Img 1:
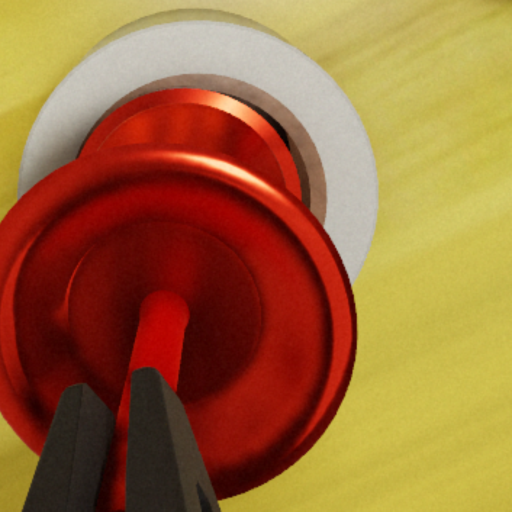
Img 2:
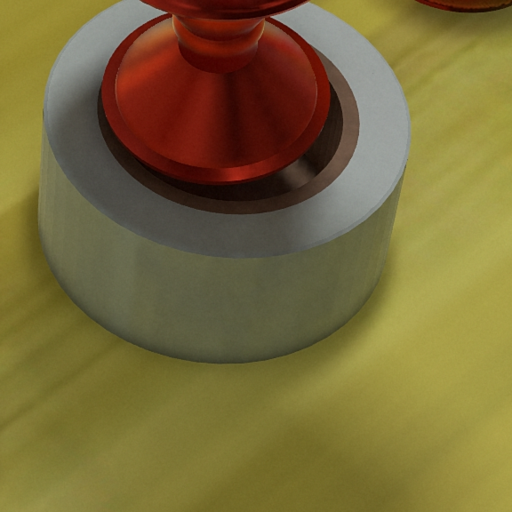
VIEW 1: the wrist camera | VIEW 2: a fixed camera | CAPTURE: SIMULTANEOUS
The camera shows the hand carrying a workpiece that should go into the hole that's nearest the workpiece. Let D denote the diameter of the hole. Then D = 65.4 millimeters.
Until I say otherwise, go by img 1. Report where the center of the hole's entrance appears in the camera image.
(197, 201)
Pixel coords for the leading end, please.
(185, 198)
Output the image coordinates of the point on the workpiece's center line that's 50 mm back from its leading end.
(171, 274)
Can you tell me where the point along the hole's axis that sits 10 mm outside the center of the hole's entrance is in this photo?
(198, 212)
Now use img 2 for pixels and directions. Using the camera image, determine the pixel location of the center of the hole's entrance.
(229, 113)
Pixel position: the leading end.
(216, 95)
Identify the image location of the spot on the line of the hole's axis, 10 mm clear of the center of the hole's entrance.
(232, 89)
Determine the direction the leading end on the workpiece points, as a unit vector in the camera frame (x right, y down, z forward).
[-0.09, 0.58, 0.81]
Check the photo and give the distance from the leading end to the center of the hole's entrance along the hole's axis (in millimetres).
5.6 mm
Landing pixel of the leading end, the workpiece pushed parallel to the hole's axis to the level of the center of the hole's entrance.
(214, 108)
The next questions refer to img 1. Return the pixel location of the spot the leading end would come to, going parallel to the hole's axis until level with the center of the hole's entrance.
(185, 192)
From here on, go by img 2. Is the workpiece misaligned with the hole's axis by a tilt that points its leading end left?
No
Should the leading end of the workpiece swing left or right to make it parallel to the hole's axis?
Left
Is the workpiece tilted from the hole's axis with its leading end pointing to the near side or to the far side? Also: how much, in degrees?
Far side, 3 degrees
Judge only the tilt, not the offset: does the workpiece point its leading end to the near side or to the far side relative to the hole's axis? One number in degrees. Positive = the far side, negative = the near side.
3
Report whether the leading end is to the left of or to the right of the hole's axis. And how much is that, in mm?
Left, 4.3 mm
